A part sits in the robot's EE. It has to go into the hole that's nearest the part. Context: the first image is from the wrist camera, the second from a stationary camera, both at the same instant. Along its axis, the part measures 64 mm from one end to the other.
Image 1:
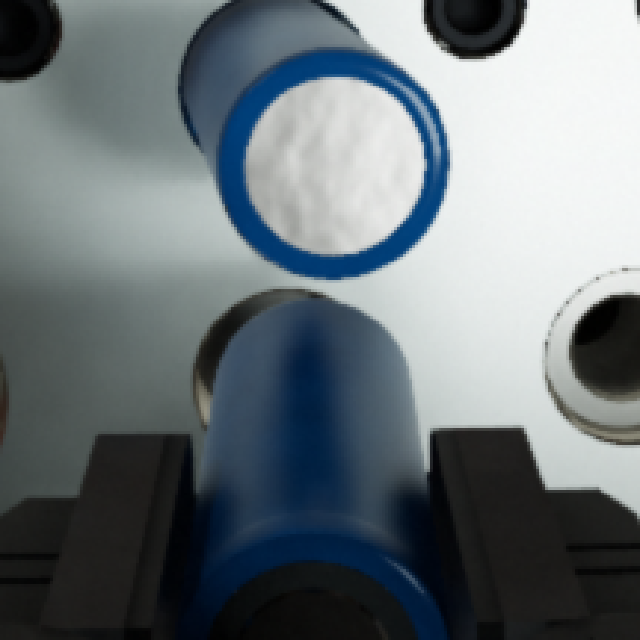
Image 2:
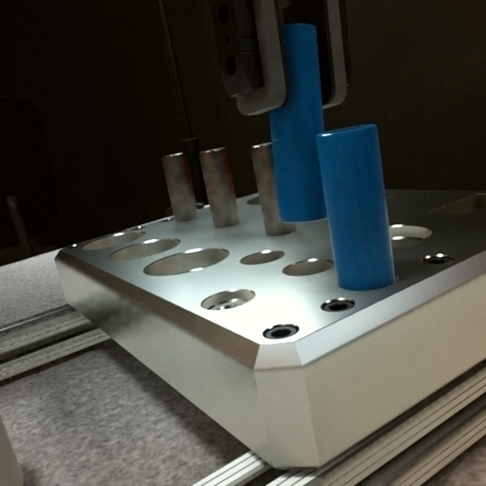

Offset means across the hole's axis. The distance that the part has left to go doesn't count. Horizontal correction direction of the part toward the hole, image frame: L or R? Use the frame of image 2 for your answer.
L
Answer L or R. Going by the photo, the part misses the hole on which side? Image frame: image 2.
R
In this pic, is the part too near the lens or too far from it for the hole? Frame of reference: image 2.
Too near
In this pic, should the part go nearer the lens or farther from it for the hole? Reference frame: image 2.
Farther
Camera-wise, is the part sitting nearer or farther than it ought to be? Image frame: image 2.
nearer
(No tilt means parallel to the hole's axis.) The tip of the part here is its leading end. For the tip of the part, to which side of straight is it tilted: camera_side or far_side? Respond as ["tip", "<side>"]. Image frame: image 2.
["tip", "camera_side"]
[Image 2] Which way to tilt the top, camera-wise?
Toward the camera.
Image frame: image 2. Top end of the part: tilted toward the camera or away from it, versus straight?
Away
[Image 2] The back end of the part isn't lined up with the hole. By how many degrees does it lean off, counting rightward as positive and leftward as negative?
+4°
